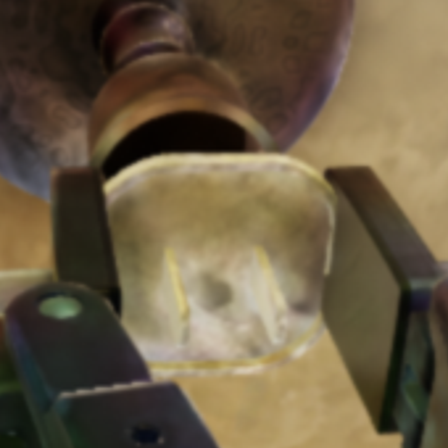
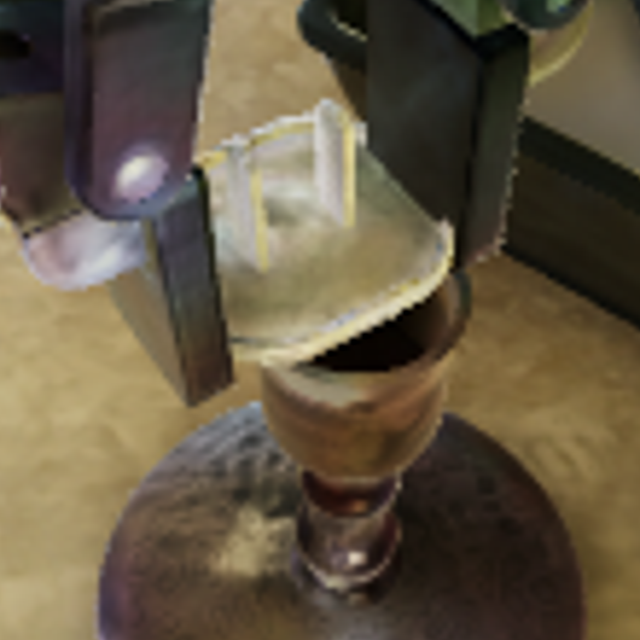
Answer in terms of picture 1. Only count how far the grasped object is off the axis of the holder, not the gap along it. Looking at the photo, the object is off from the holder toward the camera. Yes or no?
No
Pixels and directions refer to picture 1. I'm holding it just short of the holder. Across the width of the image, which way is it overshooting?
To the right.
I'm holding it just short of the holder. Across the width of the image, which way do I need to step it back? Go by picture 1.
To the left.
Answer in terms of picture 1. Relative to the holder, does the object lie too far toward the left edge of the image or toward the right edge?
It lies too far toward the right edge.
